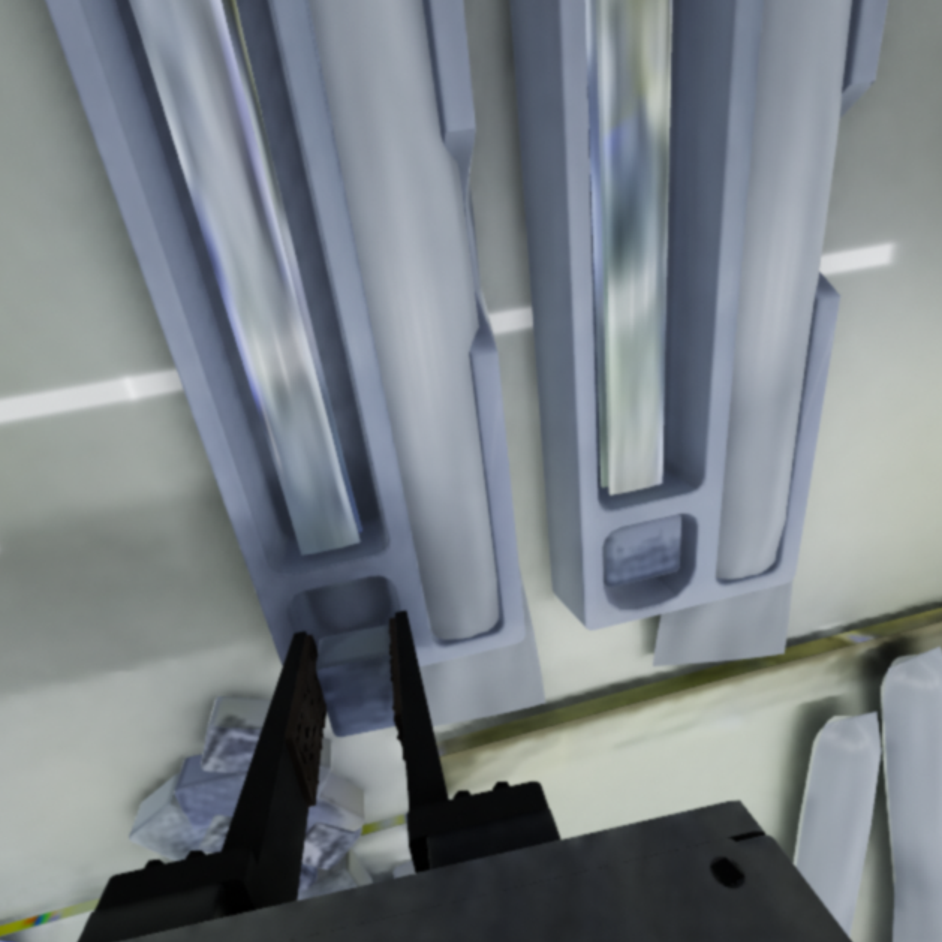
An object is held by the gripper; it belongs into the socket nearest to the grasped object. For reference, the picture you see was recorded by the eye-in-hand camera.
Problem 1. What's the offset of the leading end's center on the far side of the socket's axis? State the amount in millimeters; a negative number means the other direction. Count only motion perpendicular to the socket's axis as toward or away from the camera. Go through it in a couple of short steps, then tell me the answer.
Leading end at (364,662), socket at (348,625)
Gap along the axis ≈ 2.7 mm
Pushed straight in, it lands at (364,657)
Its miss has a component of 33.2 px farther from the camera
Scale that way ≈ 2.22 px/mm
Offset = 33.2 / 2.22 = 15.0 mm
Answer: 15.0
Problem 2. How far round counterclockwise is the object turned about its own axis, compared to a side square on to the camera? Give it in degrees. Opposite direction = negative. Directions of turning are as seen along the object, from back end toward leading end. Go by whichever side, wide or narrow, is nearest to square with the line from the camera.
12
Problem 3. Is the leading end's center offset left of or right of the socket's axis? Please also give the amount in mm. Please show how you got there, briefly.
Leading end at (364,662), socket at (348,625)
Gap along the axis ≈ 2.7 mm
Pushed straight in, it lands at (364,657)
Its miss has a component of 14.1 px right
Scale that way ≈ 2.78 px/mm
Offset = 14.1 / 2.78 = 5.1 mm
Answer: right, 5.1 mm
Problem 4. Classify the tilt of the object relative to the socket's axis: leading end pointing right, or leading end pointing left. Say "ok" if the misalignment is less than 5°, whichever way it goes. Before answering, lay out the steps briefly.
Leading end at (364,662)
10 mm back along its center line: (364,682)
If it were straight, that would be at (366,682)
The difference has a component of 1.5 px left
At about 2.91 px/mm, that's 1.5 / 2.91 = 0.5 mm
Its back end leans asin(0.5 / 10) = 3° that way, so its leading end points right
Answer: ok
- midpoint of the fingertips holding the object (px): (358,654)
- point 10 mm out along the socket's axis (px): (349,644)
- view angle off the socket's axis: 37°
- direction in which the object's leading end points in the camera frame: [-0.11, -0.38, 0.92]
